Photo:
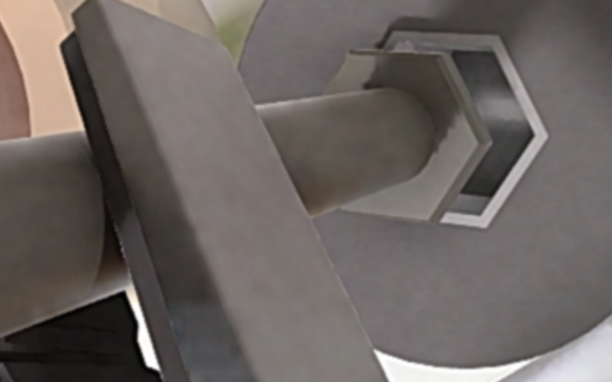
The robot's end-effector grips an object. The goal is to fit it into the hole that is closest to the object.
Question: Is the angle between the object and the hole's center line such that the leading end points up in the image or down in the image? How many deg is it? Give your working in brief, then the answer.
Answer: Leading end at (401,133)
50 mm back along its center line: (281,160)
If it were straight, that would be at (274,141)
The difference has a component of 19.1 px down in the image
At about 7.24 px/mm, that's 19.1 / 7.24 = 2.6 mm
Its back end leans asin(2.6 / 50) = 3° that way, so its leading end points up in the image
Answer: 3° up

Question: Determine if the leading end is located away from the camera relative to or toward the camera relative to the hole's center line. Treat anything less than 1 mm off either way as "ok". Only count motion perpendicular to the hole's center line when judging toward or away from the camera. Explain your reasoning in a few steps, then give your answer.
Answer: Leading end at (401,133), hole at (438,127)
Gap along the axis ≈ 6.6 mm
Pushed straight in, it lands at (413,132)
Its miss has a component of 25.2 px away from the camera
Scale that way ≈ 5.17 px/mm
Offset = 25.2 / 5.17 = 4.9 mm
Answer: away

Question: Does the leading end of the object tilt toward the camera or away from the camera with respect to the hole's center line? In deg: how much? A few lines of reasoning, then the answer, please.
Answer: If it were straight, the object would be seen about 21° from end-on
It's seen about 20° from end-on
Its back end leans 21 - 20 = 1° toward the camera, so its leading end points away from the camera
Answer: 1° away
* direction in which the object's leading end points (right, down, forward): [0.43, -0.05, 0.90]
